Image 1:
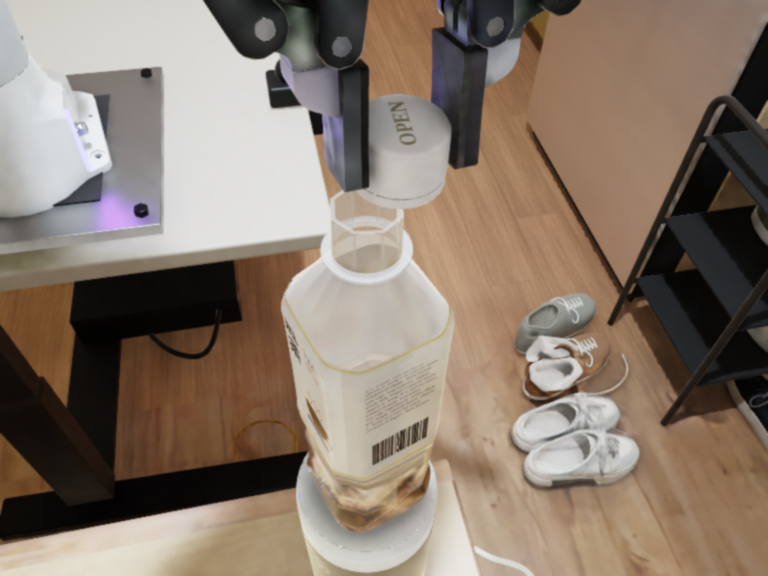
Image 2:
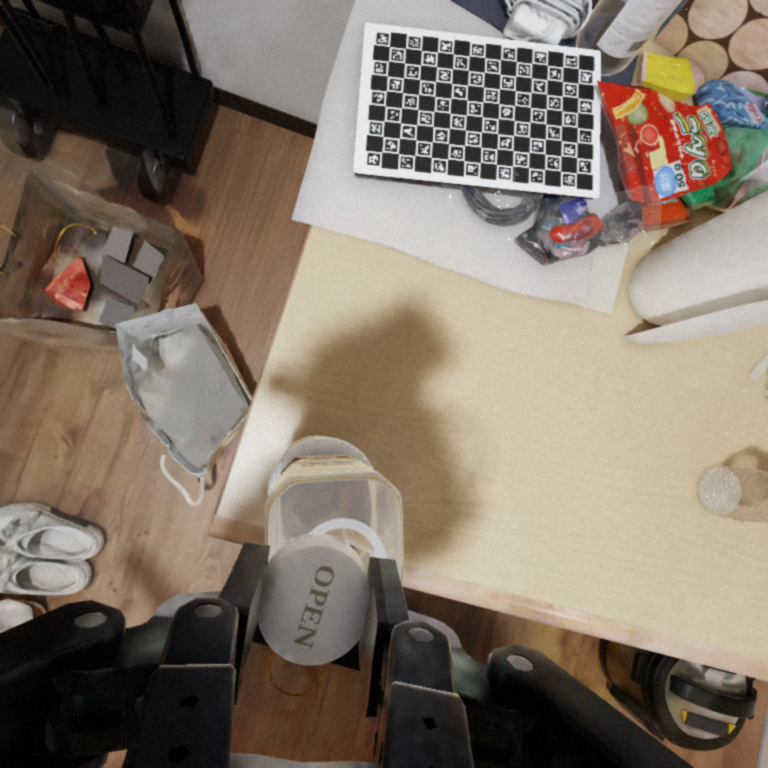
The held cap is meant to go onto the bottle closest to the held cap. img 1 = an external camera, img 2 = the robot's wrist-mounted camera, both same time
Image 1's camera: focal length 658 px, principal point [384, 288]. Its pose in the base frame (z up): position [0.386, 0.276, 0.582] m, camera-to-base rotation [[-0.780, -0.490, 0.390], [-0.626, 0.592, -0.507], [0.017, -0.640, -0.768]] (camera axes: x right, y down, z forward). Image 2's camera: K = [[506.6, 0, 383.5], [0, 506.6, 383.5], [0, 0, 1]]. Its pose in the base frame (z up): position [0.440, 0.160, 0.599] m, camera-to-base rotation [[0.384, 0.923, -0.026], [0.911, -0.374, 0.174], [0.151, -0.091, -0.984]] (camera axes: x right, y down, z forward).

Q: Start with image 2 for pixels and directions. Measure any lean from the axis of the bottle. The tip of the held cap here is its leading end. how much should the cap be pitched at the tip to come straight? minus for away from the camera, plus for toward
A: +3.6°

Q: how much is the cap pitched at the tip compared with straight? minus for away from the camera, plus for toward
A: -3.6°

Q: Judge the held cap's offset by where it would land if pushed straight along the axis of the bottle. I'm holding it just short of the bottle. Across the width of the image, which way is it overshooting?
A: To the left.

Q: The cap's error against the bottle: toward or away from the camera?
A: Toward

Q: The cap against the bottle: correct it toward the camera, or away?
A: away
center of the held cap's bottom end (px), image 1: [396, 174]
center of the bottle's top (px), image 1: [366, 207]
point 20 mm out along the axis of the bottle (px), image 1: [366, 160]
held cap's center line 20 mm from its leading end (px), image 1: [402, 125]
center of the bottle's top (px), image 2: [345, 580]
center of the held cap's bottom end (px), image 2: [314, 586]
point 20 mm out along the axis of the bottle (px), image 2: [350, 600]
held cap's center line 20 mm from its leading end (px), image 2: [314, 605]
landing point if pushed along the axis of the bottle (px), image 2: [314, 575]
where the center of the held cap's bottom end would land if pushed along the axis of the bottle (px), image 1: [395, 201]

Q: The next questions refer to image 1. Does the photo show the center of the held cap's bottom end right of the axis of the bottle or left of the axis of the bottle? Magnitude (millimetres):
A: right, 9.6 mm

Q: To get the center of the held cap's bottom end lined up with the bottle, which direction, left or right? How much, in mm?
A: left, 9.6 mm
